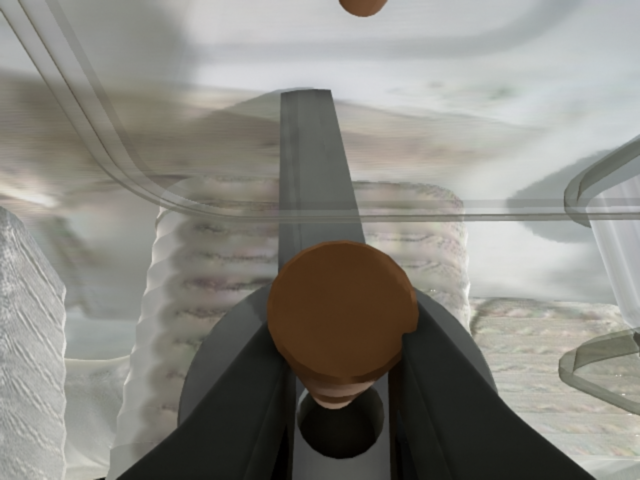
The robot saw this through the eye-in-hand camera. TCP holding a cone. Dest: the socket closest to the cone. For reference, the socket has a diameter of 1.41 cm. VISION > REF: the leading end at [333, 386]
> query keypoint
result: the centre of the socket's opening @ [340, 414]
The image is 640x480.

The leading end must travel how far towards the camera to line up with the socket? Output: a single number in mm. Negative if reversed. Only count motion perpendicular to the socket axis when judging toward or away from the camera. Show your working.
Leading end at [333, 386], socket at [340, 414]
Gap along the axis ≈ 0.7 mm
Pushed straight in, it lands at [332, 387]
Its miss has a component of 24.9 px away from the camera
Scale that way ≈ 6.05 px/mm
Offset = 24.9 / 6.05 = 4.1 mm
So: 4.1
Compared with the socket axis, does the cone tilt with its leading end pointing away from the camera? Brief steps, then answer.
Leading end at [333, 386]
30 mm back along its center line: [339, 333]
If it were straight, that would be at [339, 319]
The difference has a component of 13.2 px towards the camera
At about 7.45 px/mm, that's 13.2 / 7.45 = 1.8 mm
Its rear end leans asin(1.8 / 30) = 3° that way, so its leading end points away from the camera
So: Yes
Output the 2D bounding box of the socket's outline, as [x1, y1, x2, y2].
[296, 371, 384, 459]
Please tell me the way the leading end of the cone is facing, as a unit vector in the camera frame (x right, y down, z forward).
[-0.01, 0.41, 0.91]
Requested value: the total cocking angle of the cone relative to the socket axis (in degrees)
3 degrees
